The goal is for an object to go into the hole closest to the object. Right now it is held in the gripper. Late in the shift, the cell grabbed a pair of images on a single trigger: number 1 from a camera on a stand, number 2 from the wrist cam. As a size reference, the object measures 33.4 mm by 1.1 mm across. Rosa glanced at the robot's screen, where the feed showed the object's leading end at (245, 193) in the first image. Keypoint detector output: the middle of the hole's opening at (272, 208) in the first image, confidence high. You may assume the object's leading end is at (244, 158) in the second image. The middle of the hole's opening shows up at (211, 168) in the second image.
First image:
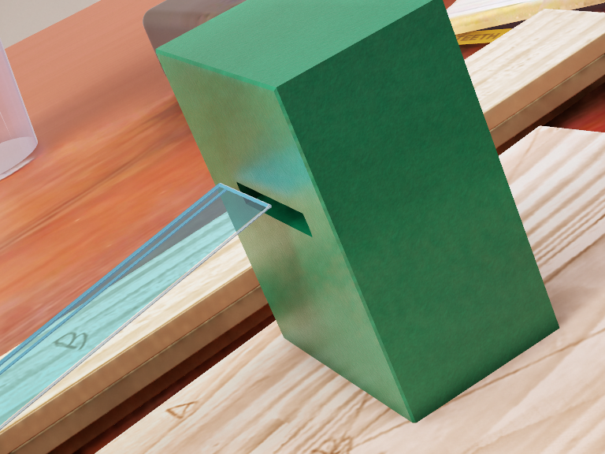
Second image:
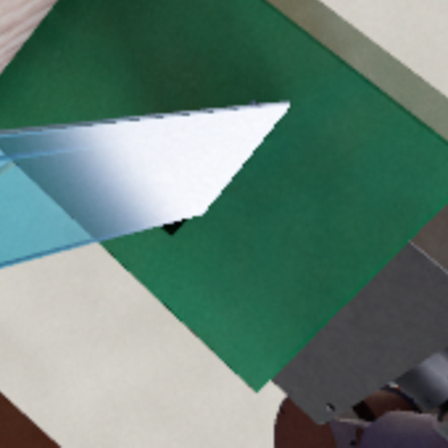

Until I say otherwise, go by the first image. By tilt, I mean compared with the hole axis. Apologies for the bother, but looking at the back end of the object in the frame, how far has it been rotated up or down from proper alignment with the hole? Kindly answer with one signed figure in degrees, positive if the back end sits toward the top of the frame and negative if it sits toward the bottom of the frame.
-9°
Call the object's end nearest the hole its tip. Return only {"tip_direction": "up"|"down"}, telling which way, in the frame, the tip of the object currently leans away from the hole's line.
{"tip_direction": "up"}
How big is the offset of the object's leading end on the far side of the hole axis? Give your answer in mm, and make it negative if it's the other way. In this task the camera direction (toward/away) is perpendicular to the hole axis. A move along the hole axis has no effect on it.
5.9
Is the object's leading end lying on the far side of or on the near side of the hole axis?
Far side
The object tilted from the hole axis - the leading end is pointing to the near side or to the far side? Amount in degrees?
4° to the near side
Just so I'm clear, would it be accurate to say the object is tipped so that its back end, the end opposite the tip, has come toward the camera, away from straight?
No
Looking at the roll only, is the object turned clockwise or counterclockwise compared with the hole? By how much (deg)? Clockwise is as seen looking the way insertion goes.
3° counterclockwise
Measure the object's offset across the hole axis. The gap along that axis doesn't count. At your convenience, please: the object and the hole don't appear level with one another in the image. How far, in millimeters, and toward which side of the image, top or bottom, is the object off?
Toward the top, 6.6 mm
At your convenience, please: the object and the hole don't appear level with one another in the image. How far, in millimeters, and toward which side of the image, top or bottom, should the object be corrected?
Toward the bottom, 6.6 mm
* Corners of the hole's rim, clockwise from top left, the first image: (235, 181), (303, 213), (313, 237), (245, 203)
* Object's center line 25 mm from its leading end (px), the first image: (167, 257)
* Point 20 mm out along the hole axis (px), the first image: (204, 248)
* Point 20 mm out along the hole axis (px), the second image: (190, 187)
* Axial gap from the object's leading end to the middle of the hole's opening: 2.5 mm
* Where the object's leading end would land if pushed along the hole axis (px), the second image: (247, 156)
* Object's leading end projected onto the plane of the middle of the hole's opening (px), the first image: (253, 188)
